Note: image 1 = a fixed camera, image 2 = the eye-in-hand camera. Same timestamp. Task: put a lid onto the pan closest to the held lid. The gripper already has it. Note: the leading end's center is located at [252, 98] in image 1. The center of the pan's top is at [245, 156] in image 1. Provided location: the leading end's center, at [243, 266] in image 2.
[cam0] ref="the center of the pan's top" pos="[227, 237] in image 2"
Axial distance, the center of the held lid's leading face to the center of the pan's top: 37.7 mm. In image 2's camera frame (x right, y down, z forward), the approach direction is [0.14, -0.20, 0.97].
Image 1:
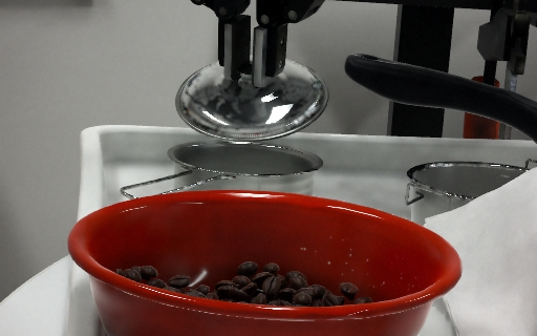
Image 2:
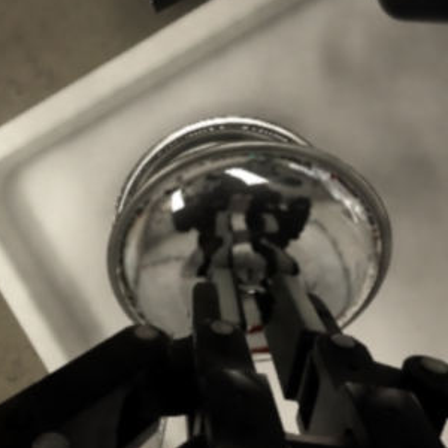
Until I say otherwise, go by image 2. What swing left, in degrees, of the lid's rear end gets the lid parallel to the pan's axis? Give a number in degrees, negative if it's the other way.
3
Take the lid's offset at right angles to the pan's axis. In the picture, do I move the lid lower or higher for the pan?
Move it higher in the picture.
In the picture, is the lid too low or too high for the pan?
It's too low in the picture.
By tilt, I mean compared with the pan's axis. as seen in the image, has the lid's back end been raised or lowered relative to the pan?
it's been lowered.
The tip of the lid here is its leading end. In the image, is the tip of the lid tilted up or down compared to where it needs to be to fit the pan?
up
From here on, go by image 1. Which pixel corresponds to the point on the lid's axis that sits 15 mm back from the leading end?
[250, 78]
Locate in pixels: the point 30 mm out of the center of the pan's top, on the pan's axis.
[248, 109]
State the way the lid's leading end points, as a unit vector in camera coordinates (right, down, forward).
[0.05, 0.80, 0.60]
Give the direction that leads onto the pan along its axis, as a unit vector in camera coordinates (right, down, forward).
[-0.07, 0.97, 0.23]
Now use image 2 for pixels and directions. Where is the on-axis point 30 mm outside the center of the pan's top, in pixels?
[232, 252]
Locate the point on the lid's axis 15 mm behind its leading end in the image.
[248, 294]
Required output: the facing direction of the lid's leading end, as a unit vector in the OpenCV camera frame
[0.08, -0.59, 0.80]
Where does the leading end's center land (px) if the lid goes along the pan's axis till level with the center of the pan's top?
[235, 245]
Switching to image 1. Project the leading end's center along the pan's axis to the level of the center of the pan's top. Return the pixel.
[248, 158]
